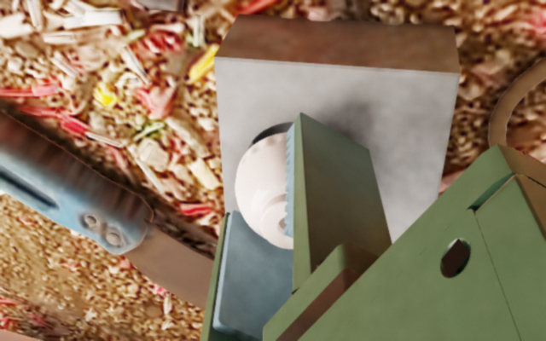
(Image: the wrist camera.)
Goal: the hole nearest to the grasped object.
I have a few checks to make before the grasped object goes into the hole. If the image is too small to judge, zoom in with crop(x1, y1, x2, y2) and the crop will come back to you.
crop(160, 30, 430, 300)
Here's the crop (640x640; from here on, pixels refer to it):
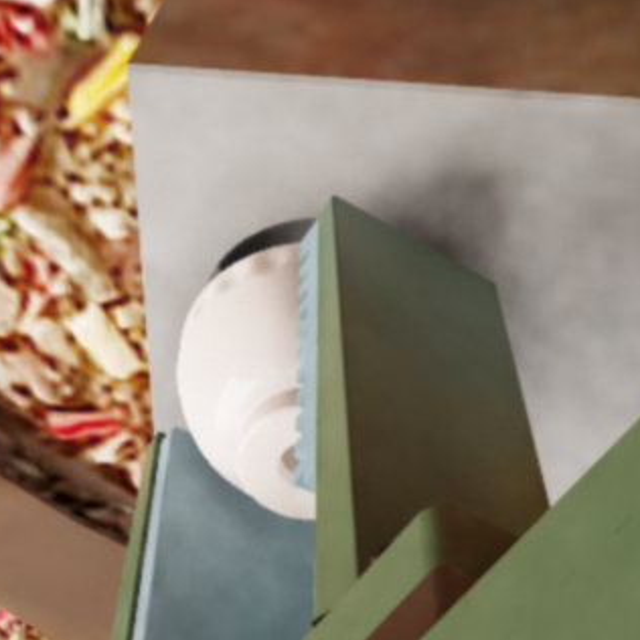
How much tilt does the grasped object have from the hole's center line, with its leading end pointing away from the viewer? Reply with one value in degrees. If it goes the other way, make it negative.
2
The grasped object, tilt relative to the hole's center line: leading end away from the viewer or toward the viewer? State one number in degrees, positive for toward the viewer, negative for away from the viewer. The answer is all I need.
-2
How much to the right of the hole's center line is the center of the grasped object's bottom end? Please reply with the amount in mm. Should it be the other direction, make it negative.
-2.2
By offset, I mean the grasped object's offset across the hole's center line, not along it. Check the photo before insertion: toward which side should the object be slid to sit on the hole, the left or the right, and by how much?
The right, 2.2 mm
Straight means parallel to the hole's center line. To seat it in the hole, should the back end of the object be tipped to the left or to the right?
left
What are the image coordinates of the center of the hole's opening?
(334, 336)
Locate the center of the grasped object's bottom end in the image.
(313, 353)
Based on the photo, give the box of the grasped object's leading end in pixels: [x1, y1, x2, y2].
[182, 241, 447, 455]
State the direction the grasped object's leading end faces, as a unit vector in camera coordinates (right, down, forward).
[0.04, -0.57, 0.82]
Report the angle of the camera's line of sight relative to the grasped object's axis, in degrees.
36
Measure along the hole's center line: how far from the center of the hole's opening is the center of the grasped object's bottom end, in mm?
4.5 mm
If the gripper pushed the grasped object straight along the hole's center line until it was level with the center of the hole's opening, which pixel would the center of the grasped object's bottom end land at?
(318, 333)
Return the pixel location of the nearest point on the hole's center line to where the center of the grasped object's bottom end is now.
(330, 356)
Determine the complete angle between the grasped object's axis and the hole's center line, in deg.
8
